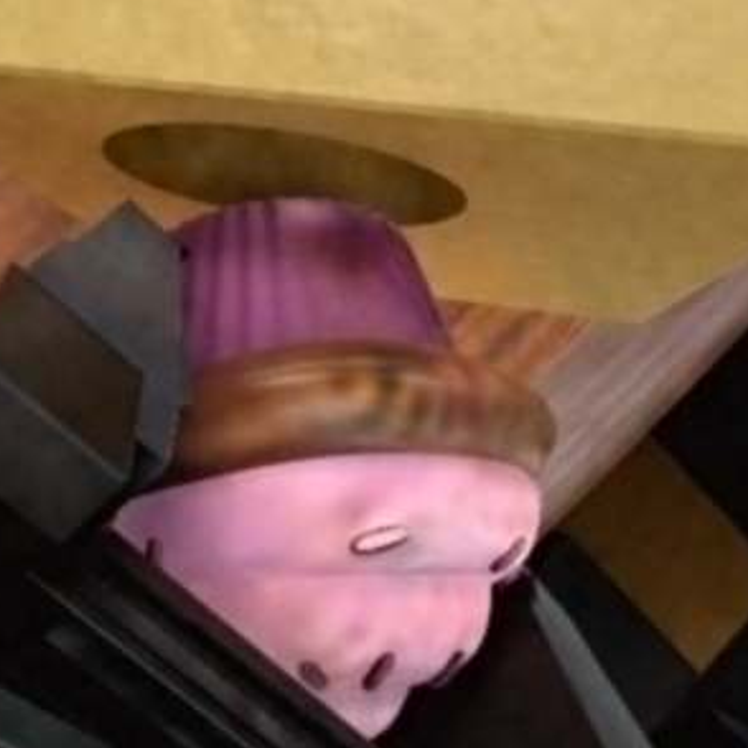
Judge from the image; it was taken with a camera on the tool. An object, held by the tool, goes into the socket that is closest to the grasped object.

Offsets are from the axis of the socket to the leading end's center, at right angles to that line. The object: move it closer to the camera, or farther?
Closer
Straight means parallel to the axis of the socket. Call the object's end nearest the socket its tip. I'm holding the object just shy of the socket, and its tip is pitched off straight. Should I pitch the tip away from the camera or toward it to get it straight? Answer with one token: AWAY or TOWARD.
TOWARD
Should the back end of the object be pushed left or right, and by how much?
Left, 13°
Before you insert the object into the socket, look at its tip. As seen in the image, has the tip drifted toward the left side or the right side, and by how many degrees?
The left side, 13 degrees
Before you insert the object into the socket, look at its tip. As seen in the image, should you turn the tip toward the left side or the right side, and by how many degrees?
The right side, 13 degrees
